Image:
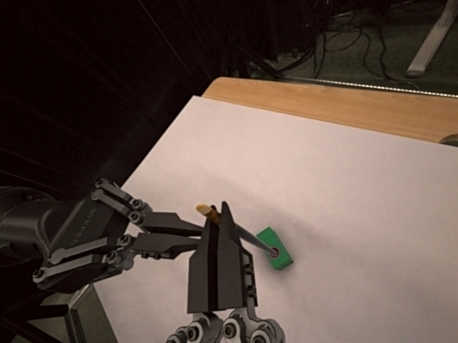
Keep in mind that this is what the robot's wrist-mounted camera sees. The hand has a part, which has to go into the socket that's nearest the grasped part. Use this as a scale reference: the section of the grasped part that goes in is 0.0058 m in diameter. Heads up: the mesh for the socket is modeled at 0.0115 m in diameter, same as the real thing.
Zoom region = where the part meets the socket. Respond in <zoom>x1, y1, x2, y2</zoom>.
<zoom>220, 210, 320, 310</zoom>
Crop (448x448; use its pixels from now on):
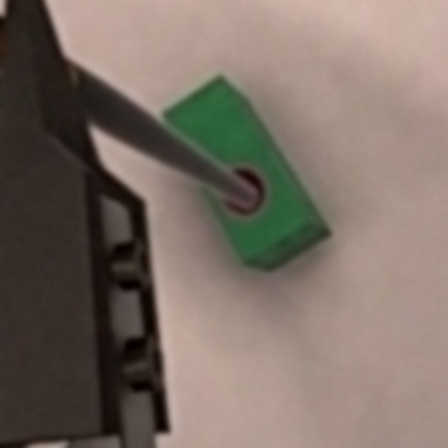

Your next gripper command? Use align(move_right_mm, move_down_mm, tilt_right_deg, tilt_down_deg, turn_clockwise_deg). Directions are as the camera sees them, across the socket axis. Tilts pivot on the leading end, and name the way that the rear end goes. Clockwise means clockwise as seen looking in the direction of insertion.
align(-7.0, -5.1, 2, 3, 0)
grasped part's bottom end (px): (248, 198)
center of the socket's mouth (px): (242, 191)
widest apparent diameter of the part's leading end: 23 px
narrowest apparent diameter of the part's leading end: 21 px
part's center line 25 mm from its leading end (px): (217, 178)
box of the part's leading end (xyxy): [238, 186, 259, 209]
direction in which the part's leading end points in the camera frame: [0.46, 0.49, 0.74]
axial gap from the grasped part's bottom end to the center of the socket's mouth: 23.7 mm
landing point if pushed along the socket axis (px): (270, 209)
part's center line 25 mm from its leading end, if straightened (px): (222, 183)
